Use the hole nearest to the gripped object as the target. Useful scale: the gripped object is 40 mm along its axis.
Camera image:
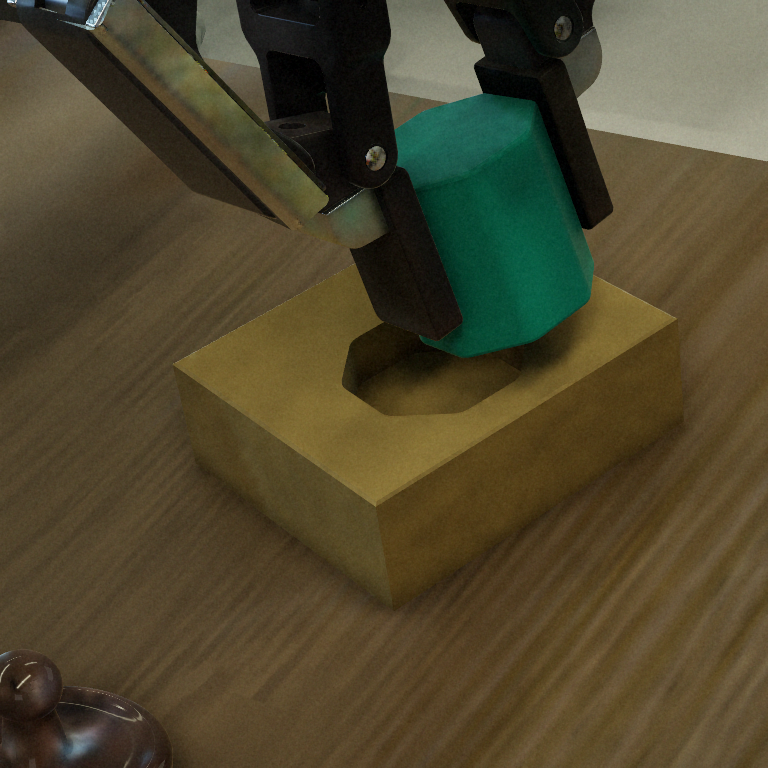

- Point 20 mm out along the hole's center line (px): (422, 281)
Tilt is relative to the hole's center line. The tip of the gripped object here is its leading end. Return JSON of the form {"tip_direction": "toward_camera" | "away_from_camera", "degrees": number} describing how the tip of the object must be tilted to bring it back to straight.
{"tip_direction": "away_from_camera", "degrees": 6}
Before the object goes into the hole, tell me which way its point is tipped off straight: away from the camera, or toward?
Toward
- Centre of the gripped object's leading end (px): (508, 303)
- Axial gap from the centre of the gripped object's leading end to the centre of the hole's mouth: 10.0 mm
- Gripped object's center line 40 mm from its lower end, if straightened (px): (489, 138)
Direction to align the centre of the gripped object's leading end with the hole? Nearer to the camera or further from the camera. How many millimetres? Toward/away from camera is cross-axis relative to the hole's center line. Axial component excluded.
Nearer, 2.3 mm
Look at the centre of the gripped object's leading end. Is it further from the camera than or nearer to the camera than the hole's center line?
Further
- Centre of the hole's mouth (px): (433, 358)
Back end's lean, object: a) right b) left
b
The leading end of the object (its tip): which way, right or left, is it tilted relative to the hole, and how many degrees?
Right, 12°
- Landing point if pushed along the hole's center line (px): (513, 342)
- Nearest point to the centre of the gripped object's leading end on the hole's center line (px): (428, 320)
